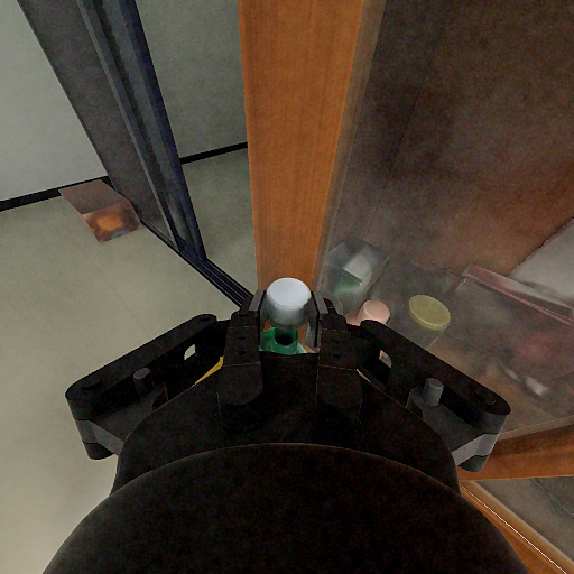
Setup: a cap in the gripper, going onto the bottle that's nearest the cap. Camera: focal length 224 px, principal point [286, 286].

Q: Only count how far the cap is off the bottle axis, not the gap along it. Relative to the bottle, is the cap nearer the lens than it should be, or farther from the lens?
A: Farther
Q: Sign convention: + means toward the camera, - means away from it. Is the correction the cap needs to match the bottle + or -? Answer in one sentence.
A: The correction is +.
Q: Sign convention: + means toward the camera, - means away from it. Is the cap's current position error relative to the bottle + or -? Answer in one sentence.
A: The error is -.
